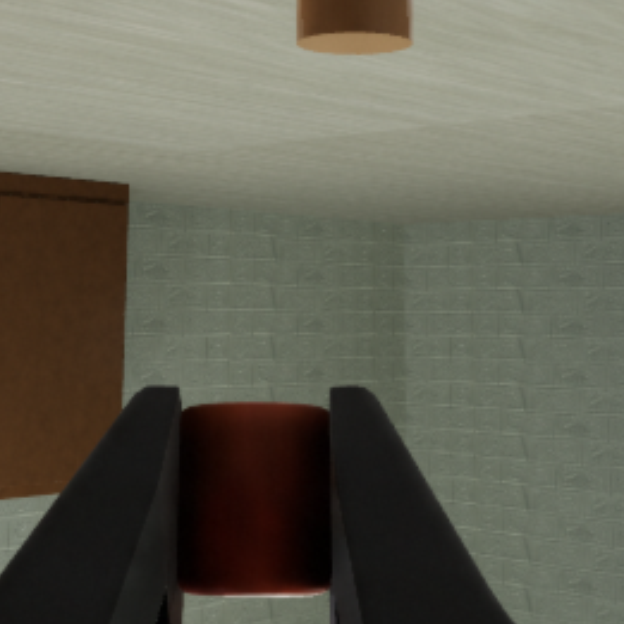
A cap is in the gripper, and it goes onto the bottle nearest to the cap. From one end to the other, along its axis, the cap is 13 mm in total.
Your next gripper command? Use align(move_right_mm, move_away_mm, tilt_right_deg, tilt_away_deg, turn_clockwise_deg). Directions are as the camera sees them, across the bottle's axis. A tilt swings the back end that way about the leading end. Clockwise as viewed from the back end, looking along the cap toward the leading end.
align(7.6, -2.8, -1, 9, 0)
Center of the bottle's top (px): (354, 43)
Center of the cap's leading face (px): (255, 408)
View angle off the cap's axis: 84.8°
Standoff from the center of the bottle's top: 28.3 mm
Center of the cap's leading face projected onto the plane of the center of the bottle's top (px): (260, 50)
